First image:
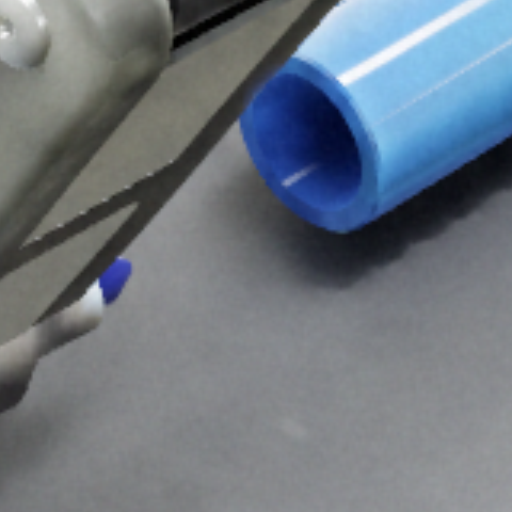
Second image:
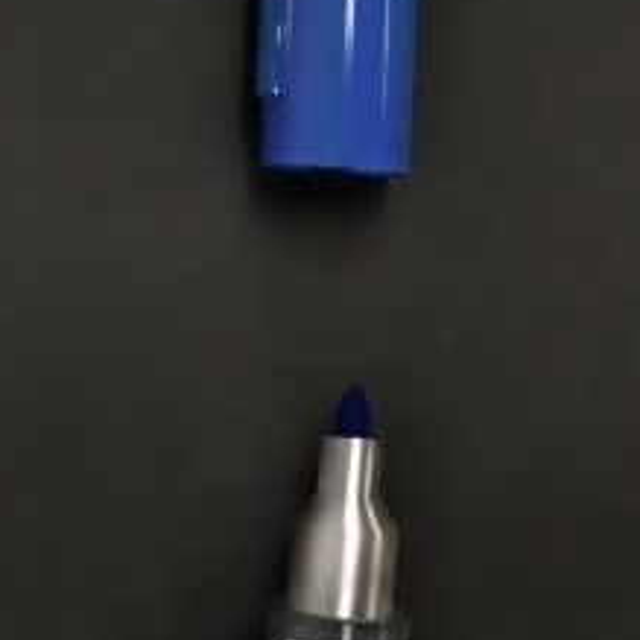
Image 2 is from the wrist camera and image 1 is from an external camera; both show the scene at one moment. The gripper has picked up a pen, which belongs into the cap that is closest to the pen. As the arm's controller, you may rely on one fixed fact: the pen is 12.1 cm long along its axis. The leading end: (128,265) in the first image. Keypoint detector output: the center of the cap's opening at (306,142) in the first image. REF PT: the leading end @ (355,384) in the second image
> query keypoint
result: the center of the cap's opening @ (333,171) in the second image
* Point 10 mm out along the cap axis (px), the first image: (225,190)
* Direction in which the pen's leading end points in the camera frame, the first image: [0.74, -0.33, 0.59]
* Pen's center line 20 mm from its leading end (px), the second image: (344,547)
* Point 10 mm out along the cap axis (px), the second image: (329,253)
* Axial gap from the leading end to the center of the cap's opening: 25.5 mm
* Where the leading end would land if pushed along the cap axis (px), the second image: (369,173)
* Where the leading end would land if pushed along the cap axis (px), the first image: (339,139)

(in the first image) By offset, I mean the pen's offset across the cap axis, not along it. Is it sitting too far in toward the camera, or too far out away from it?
Too far in toward the camera

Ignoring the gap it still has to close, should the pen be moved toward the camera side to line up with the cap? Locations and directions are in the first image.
No

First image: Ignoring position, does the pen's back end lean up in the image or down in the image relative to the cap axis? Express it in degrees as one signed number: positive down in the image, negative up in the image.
-5

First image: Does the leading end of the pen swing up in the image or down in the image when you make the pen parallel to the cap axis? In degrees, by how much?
5° up

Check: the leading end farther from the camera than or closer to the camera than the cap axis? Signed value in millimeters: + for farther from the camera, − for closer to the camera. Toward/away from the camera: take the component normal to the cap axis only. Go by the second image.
-1.6

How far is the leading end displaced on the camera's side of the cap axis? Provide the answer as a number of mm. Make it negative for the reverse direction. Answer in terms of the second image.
+1.6
